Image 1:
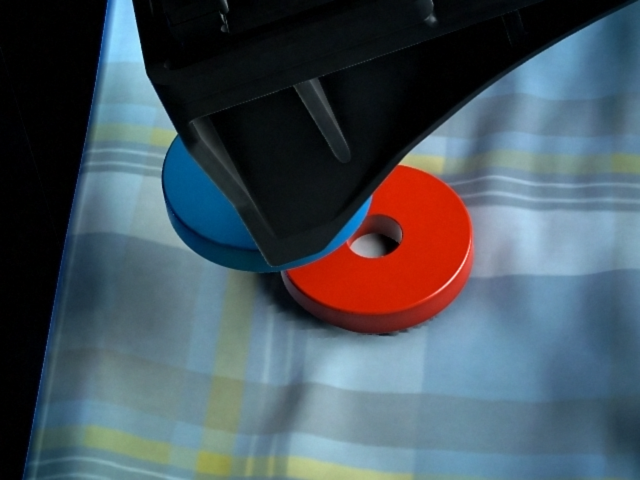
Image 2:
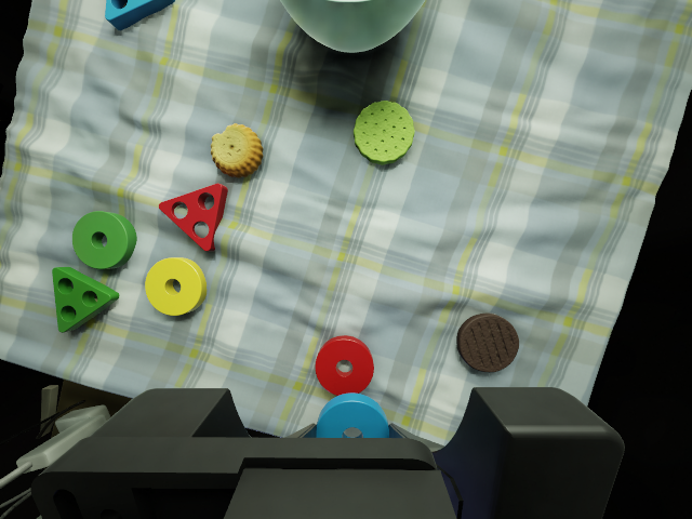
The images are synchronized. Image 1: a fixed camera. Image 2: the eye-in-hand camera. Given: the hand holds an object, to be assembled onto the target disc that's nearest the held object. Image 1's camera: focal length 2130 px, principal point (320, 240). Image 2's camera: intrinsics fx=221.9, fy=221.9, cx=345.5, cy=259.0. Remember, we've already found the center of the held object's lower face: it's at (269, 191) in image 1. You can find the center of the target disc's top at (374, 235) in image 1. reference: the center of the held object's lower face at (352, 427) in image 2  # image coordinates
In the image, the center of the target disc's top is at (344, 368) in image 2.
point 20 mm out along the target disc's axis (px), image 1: (367, 178)
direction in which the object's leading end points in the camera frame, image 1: [0.08, 0.62, 0.78]
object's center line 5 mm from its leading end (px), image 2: (352, 433)
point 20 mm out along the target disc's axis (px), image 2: (343, 384)
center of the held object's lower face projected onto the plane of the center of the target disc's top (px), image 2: (352, 396)
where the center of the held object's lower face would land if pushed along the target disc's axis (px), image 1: (284, 275)
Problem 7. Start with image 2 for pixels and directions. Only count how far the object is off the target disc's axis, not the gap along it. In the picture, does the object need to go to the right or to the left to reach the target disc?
It needs to go to the left.
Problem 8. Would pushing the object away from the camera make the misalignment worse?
Yes
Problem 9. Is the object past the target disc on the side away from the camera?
Yes
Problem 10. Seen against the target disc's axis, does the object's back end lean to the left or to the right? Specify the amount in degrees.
right, 1°
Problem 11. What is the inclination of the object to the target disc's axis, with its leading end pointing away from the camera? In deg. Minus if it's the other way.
+1
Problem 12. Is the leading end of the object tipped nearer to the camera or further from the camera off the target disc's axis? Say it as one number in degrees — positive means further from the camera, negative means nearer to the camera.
+1
